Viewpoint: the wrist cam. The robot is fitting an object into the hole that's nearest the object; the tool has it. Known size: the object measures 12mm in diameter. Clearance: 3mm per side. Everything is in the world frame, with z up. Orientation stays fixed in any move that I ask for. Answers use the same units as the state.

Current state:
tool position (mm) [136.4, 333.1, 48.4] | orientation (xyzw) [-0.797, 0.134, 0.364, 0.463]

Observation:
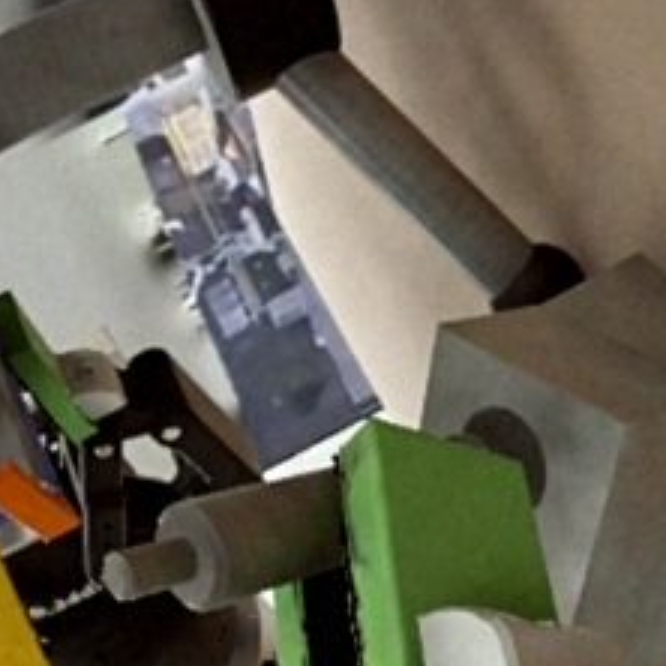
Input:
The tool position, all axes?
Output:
[136.4, 333.1, 48.4]
